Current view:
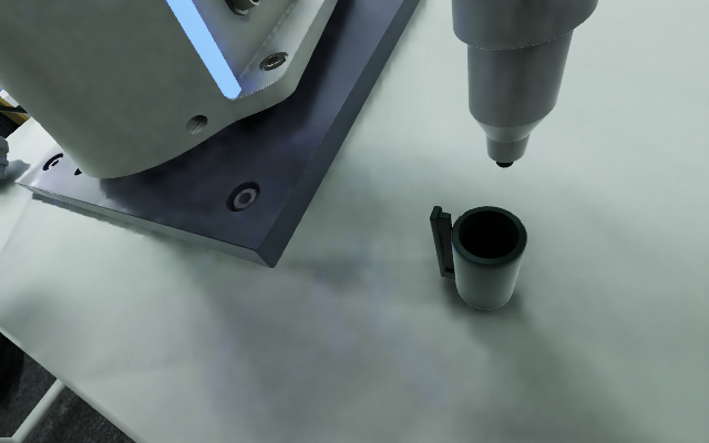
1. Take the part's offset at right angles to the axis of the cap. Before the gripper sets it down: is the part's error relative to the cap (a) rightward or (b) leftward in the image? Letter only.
a

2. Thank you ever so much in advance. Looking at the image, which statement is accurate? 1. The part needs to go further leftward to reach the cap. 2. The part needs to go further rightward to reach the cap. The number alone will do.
1

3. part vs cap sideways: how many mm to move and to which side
2.4 mm, left

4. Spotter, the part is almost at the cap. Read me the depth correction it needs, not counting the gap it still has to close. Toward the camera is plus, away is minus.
+6.9 mm

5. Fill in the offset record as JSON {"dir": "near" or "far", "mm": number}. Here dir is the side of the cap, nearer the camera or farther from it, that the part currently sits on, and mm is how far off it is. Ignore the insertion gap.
{"dir": "far", "mm": 6.9}
